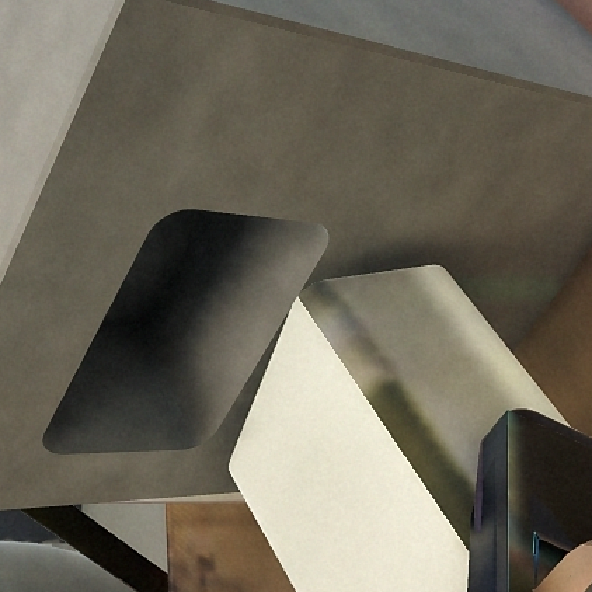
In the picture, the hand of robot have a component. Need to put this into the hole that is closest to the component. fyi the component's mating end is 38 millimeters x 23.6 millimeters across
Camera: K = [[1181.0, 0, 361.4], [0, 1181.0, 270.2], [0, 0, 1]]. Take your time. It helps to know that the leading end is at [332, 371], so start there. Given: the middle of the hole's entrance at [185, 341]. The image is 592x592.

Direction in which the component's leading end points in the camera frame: [-0.48, -0.66, 0.57]
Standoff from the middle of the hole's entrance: 3 mm
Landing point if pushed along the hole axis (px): [321, 354]

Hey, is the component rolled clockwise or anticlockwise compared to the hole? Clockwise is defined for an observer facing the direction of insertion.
Anticlockwise

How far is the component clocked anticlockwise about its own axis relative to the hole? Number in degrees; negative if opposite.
12

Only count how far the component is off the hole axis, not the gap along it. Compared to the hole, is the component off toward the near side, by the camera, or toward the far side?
Toward the far side, 17 mm.

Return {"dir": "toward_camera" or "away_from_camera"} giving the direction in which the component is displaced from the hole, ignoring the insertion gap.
{"dir": "away_from_camera"}

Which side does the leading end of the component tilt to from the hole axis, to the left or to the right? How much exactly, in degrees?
Left, 1°

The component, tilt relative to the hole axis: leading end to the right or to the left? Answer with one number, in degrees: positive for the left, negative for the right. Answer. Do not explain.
1

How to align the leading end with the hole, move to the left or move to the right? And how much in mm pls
Left, 14 mm

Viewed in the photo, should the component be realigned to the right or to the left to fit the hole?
Left

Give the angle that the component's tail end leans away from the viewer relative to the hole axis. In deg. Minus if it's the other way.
1

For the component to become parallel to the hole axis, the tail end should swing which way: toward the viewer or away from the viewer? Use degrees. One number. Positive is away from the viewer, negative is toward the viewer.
-1
